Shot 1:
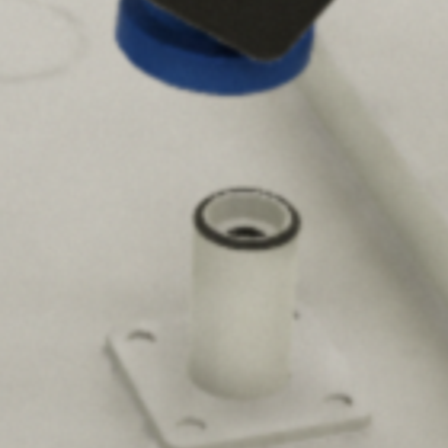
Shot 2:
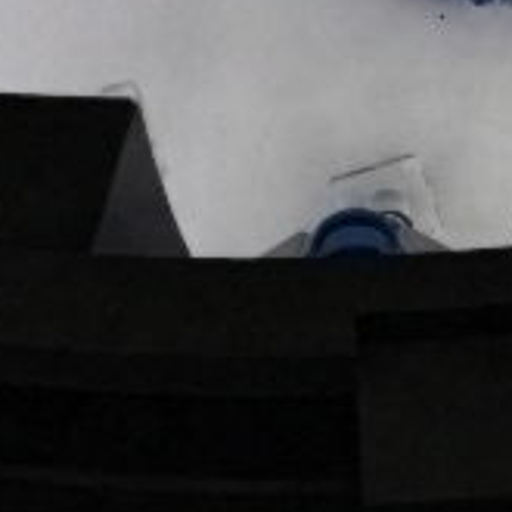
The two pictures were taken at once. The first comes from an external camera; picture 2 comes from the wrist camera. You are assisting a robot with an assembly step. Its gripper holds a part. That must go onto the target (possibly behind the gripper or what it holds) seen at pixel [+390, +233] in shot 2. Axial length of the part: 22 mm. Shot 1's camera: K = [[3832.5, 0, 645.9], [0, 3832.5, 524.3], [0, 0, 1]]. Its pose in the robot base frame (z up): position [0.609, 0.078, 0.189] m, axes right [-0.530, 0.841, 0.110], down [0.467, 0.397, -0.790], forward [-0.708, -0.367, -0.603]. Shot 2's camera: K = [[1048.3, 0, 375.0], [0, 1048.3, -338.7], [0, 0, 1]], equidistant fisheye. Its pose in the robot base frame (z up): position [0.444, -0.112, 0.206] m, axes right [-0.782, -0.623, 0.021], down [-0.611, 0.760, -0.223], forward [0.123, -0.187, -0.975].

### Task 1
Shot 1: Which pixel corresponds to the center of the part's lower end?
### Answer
(212, 48)

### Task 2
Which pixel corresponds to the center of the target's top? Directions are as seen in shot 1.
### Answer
(247, 215)

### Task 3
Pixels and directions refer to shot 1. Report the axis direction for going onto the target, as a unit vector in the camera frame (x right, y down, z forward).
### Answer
[-0.11, 0.79, 0.60]

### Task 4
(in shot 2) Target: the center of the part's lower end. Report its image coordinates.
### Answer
(356, 248)

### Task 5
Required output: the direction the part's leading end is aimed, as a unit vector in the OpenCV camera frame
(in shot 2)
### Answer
[-0.04, 0.17, 0.98]

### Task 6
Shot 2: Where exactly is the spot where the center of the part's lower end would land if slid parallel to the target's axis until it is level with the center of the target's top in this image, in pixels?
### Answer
(355, 214)

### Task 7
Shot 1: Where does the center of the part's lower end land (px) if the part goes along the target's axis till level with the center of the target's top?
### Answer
(202, 256)

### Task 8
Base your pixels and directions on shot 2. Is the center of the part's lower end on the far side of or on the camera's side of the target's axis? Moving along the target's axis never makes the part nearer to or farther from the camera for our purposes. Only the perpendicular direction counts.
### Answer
Camera's side

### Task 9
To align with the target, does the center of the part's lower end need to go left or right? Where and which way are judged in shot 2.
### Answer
Right
